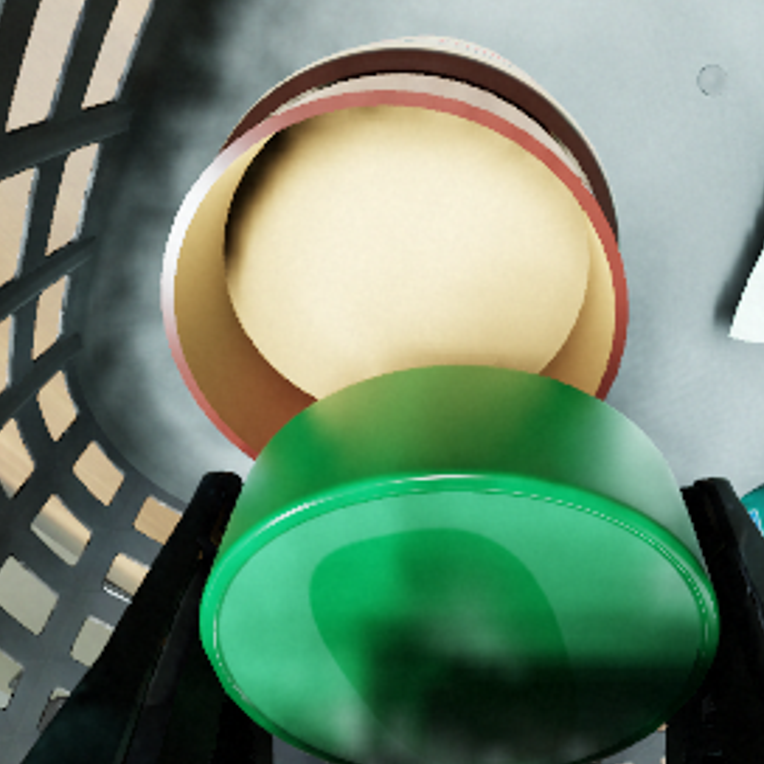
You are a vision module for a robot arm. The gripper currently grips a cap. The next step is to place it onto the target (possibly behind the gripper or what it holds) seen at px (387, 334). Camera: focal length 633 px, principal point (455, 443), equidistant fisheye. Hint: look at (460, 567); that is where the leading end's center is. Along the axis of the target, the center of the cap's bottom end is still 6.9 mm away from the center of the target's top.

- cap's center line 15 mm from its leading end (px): (459, 648)
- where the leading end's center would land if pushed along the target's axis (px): (461, 533)

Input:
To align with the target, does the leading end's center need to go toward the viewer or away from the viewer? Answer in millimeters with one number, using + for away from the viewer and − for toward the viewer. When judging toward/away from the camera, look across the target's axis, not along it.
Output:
-33.8

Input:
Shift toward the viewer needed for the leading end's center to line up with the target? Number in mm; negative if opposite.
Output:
33.8

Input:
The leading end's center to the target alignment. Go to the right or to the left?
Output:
left

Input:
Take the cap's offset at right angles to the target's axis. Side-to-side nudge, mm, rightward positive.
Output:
-12.4 mm

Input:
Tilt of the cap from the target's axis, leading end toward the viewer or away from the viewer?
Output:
away
